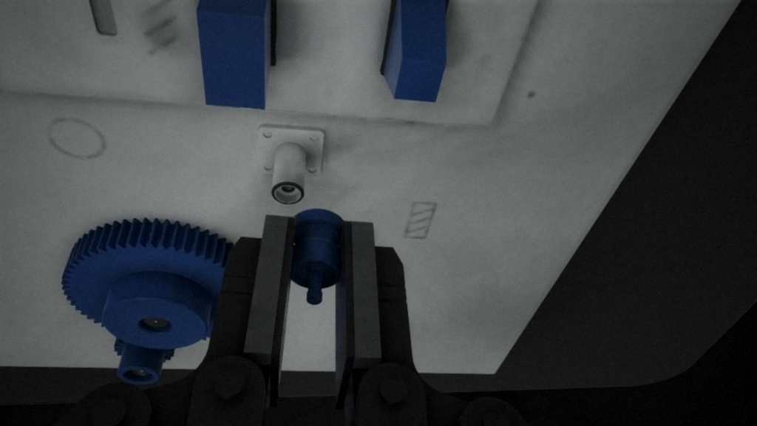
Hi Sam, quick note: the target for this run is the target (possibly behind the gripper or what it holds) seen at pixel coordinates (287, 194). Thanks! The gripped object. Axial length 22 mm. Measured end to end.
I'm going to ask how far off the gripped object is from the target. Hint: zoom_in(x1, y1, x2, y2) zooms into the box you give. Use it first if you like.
zoom_in(240, 120, 440, 320)
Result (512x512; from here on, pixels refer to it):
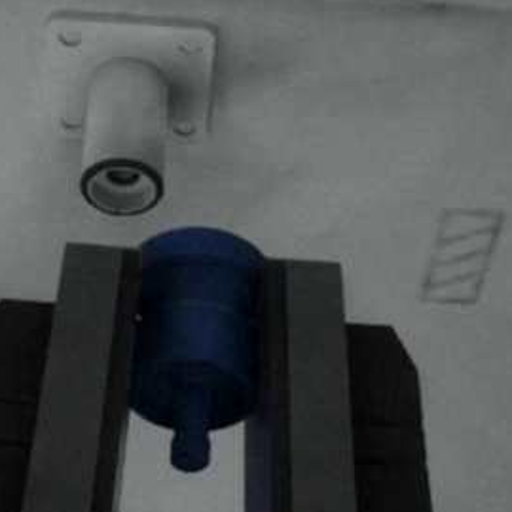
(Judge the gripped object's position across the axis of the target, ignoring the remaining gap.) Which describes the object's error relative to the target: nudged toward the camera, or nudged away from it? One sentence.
It's nudged toward the camera.
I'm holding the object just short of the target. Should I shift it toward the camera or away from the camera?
I should shift it away from the camera.
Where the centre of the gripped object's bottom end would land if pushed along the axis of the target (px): [201, 183]
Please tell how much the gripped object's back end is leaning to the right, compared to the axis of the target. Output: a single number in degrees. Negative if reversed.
-1.0
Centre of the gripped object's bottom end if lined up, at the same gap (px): [115, 276]
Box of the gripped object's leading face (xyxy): [127, 224, 270, 311]
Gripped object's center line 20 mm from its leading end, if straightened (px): [194, 446]
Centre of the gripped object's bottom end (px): [199, 269]
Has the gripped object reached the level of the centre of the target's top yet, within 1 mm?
No
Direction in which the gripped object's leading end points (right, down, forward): [-0.03, -0.77, 0.63]
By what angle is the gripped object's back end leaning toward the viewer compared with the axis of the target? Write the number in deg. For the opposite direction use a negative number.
-1.1
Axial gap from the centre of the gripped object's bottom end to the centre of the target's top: 11.2 mm
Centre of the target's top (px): [121, 190]
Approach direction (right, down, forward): [-0.05, -0.76, 0.65]
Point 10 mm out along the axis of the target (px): [116, 266]
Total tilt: 1.5°
